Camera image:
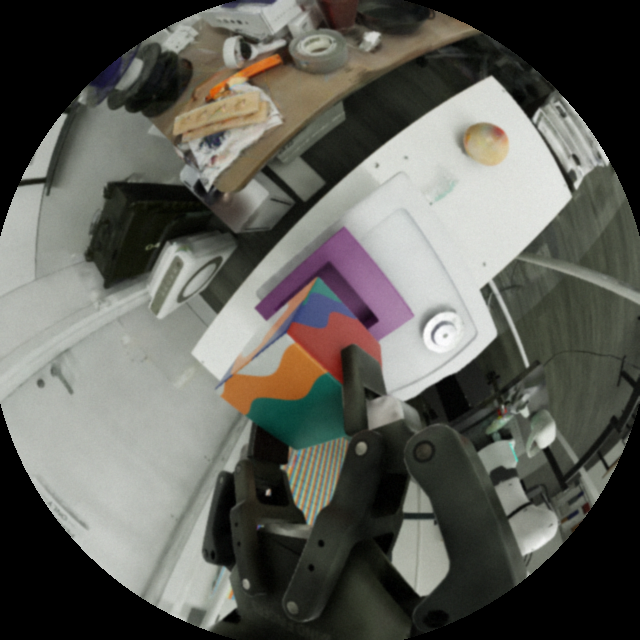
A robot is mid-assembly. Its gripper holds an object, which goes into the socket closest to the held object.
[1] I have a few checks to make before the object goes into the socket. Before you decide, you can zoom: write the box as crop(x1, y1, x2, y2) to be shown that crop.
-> crop(180, 190, 460, 470)
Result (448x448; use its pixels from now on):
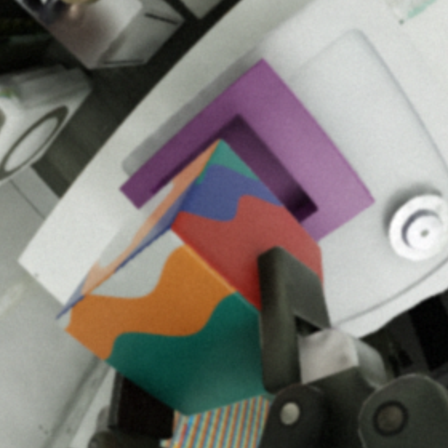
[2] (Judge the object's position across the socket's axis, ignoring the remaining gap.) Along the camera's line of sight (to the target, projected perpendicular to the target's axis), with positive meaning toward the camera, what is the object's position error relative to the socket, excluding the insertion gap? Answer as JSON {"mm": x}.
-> {"mm": 4.2}
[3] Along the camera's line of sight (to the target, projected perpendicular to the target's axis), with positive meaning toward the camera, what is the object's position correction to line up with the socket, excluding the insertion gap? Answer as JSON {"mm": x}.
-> {"mm": -4.2}
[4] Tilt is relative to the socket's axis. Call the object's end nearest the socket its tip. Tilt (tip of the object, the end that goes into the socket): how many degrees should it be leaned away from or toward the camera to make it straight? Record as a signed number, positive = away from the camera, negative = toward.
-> 5.4°
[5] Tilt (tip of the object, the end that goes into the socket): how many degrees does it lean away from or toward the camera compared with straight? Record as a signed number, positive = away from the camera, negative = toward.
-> -5.4°
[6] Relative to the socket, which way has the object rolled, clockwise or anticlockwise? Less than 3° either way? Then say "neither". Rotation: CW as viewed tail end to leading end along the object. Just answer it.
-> neither
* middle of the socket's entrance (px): [232, 199]
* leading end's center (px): [218, 236]
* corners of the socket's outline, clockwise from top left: [149, 190], [238, 112], [319, 209], [227, 271]
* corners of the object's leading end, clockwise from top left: [122, 223], [221, 136], [322, 248], [217, 309]
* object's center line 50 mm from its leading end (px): [185, 334]
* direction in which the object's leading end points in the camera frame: [0.17, -0.49, 0.86]
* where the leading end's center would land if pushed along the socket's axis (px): [233, 191]
